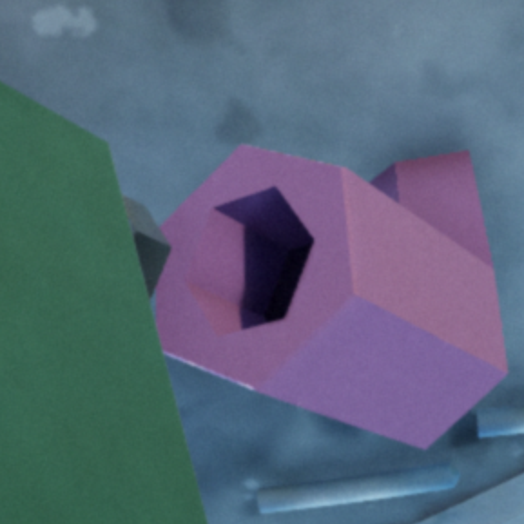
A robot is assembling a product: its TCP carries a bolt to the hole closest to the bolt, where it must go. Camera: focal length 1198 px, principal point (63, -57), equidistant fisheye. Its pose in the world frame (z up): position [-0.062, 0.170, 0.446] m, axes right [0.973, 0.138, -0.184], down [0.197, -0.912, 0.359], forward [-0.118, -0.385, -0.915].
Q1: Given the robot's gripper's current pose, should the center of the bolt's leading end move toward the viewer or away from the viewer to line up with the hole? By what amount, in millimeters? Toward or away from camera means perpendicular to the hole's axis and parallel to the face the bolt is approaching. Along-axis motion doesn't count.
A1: Away, 6 mm
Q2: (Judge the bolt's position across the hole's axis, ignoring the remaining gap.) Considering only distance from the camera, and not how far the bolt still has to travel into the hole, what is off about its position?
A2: It is too close to the camera
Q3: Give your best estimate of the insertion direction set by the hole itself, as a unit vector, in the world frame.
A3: [0.67, -0.56, -0.49]
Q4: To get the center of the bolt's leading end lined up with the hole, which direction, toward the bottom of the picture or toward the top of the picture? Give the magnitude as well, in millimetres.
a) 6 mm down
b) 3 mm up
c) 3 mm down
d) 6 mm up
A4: d
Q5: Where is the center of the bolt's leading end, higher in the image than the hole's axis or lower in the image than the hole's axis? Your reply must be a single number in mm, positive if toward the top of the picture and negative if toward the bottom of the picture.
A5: -6
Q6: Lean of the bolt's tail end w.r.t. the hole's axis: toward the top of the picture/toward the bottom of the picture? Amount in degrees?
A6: Down, 1°
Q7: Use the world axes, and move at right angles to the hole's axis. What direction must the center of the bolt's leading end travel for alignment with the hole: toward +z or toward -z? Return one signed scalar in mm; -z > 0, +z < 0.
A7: 7
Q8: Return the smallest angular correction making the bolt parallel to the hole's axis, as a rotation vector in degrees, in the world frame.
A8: [-1, -1, 0]
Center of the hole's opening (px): (247, 260)
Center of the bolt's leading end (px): (121, 263)
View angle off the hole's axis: 39°
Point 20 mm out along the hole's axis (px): (130, 199)
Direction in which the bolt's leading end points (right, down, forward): [0.65, 0.46, 0.60]
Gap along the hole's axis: 23 mm
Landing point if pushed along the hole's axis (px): (263, 327)
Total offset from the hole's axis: 8 mm
